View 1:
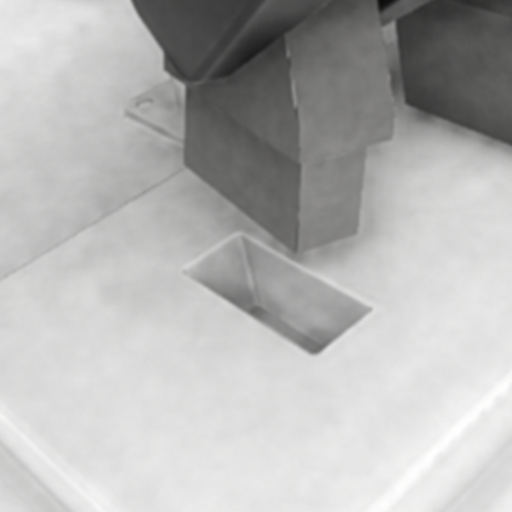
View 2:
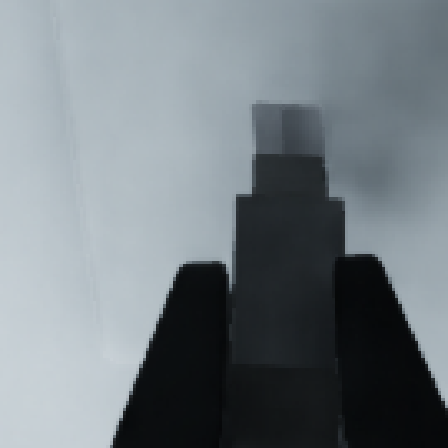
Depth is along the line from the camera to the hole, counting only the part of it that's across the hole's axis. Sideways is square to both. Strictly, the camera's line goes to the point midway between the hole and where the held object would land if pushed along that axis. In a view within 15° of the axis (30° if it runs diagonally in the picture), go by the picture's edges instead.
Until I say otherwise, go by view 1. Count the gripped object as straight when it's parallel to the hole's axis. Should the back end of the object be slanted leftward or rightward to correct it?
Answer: It should be slanted leftward.

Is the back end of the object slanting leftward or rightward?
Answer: It slants rightward.

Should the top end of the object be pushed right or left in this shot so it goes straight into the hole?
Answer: Left.

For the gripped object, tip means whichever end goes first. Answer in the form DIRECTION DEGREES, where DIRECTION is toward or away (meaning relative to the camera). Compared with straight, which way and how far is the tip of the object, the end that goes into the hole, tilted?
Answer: toward 5

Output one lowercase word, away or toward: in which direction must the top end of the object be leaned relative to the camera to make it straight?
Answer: toward

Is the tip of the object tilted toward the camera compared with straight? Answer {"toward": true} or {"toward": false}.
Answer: {"toward": true}

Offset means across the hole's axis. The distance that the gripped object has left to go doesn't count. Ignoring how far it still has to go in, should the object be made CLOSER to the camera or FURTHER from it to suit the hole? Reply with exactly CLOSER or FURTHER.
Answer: CLOSER

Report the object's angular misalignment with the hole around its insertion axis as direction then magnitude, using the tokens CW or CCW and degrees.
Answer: CW 7

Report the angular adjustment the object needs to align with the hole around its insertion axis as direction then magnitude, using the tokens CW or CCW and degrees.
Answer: CCW 7

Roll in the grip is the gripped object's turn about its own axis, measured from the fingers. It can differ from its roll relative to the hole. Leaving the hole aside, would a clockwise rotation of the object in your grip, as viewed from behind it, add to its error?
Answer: Yes

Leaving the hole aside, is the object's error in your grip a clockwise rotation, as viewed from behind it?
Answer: Yes

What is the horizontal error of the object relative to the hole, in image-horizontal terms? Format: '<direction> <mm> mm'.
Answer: right 1 mm

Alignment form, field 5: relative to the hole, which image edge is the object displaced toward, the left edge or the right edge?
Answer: Right edge
